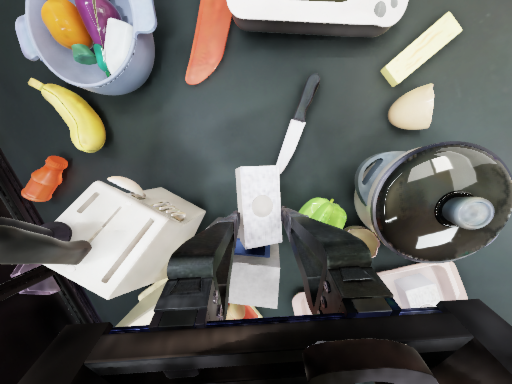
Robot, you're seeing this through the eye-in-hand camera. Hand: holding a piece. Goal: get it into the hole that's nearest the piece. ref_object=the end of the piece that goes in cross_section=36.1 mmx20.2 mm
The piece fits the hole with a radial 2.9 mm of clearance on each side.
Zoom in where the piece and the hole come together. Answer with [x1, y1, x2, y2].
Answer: [160, 130, 300, 270]
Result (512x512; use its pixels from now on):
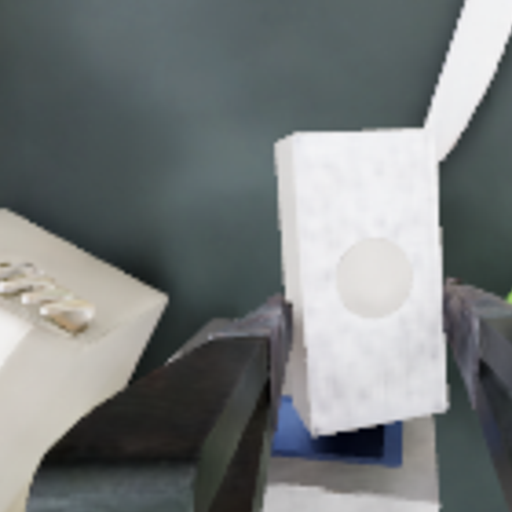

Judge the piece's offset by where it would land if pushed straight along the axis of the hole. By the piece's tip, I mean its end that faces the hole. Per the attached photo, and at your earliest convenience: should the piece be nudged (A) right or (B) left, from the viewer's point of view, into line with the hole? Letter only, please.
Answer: B

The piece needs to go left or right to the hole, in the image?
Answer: Left

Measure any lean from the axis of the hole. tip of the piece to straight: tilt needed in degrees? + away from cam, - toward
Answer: +5°

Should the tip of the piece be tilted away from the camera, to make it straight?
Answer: Yes

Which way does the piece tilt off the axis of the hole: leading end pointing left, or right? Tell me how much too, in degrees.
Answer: Right, 6°

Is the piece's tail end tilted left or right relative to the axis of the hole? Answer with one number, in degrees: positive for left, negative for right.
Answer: 6

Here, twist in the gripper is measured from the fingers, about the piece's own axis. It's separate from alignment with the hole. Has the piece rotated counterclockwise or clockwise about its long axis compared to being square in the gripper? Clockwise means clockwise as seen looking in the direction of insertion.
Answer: Counterclockwise

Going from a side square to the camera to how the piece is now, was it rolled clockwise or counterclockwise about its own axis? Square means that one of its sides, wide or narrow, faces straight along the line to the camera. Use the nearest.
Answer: Counterclockwise

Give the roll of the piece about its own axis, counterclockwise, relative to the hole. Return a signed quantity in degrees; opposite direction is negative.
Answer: 24
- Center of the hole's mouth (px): [306, 425]
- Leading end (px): [368, 409]
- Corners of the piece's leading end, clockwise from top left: [292, 408], [415, 386], [448, 411], [311, 438]
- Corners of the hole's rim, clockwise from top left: [242, 397], [386, 409], [382, 459], [213, 443]
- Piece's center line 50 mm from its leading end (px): [357, 219]
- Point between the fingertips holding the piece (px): [366, 300]
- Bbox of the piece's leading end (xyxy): [292, 386, 448, 438]
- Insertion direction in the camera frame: [-0.04, 0.99, 0.16]
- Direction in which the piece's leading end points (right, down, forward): [0.06, 1.00, 0.08]
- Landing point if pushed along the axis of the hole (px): [367, 431]
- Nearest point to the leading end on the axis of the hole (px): [306, 403]
